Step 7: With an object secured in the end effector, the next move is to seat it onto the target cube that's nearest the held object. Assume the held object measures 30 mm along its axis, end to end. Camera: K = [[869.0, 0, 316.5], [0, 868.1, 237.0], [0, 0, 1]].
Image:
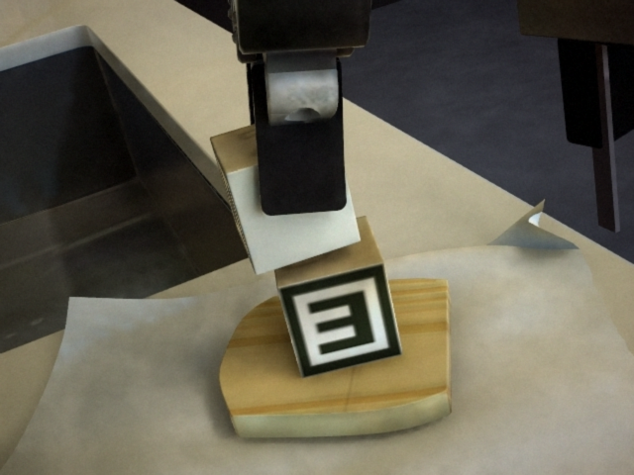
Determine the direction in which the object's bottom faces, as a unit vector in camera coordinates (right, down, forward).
[0.22, 0.86, 0.46]
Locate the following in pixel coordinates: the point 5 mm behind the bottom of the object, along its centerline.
[292, 220]
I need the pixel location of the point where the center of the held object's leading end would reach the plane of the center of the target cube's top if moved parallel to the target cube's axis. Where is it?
[300, 248]
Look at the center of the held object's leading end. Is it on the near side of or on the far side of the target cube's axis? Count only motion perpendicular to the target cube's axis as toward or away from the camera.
far side
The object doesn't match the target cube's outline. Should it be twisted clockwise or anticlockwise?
clockwise
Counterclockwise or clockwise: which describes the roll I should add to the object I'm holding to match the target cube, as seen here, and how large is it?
Clockwise, 8.1°.
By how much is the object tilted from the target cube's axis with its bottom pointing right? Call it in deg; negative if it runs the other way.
0.5
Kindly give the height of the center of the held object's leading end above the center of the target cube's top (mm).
4.0
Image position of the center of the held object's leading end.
[296, 236]
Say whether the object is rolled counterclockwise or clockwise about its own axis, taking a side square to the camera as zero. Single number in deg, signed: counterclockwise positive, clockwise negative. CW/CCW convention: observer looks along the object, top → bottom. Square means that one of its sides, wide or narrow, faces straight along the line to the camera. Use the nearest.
6.4
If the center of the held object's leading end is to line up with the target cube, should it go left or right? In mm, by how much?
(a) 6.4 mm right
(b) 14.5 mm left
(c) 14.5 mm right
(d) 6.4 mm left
a
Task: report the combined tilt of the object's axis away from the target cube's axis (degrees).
0.5
